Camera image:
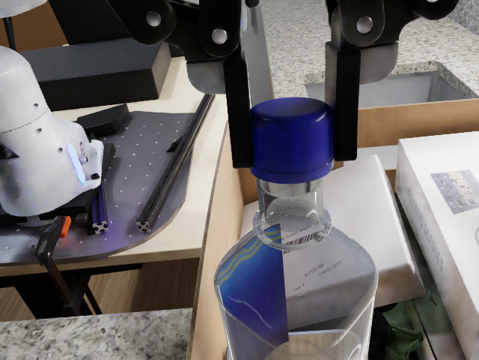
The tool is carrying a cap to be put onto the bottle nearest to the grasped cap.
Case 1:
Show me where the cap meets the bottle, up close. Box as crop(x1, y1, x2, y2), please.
crop(200, 70, 380, 250)
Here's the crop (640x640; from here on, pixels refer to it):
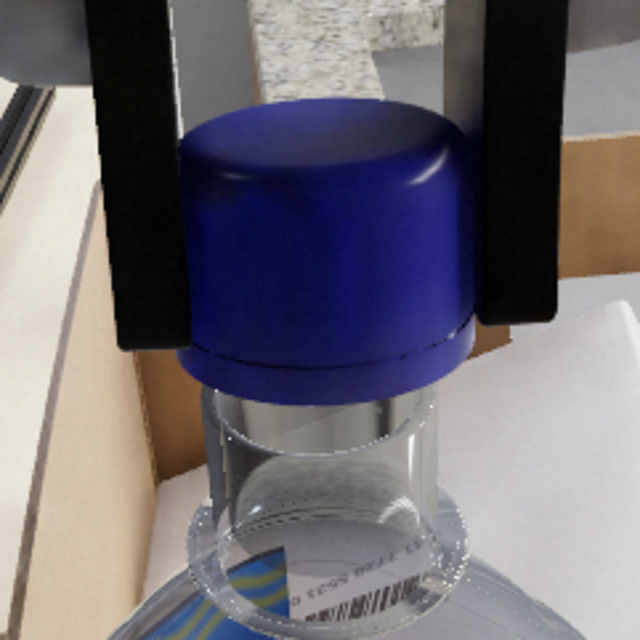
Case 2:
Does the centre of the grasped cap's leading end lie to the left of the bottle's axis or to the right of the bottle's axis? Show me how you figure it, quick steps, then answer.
Leading end at [322, 341], bottle at [317, 390]
Gap along the axis ≈ 7.3 mm
Pushed straight on, it lands at [325, 398]
Its miss has a component of 7.3 px to the right
Scale that way ≈ 9.45 px/mm
Offset = 7.3 / 9.45 = 0.8 mm
Answer: right
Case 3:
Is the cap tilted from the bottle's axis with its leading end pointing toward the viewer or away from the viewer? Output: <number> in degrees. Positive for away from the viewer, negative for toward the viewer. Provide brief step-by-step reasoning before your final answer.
If it were straight, the cap would be seen about 56° from end-on
It's seen about 66° from end-on
Its upper end leans 66 - 56 = 10° away from the viewer, so its leading end points toward the viewer
Answer: -10
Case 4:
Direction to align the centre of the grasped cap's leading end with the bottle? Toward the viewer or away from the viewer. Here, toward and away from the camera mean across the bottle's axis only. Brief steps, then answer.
Leading end at [322, 341], bottle at [317, 390]
Gap along the axis ≈ 7.3 mm
Pushed straight on, it lands at [325, 398]
Its miss has a component of 8.5 px toward the viewer
Scale that way ≈ 5.52 px/mm
Offset = 8.5 / 5.52 = 1.5 mm
Answer: away
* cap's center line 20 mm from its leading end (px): [315, 152]
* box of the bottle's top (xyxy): [201, 326, 436, 463]
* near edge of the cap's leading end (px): [326, 408]
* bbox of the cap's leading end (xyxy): [175, 285, 473, 408]
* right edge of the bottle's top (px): [438, 384]
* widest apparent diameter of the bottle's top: 236 px
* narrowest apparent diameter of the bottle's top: 137 px
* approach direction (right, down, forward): [0.11, 0.81, 0.57]
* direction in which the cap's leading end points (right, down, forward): [0.09, 0.90, 0.44]
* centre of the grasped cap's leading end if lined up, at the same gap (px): [314, 333]
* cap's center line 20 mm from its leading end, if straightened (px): [314, 165]
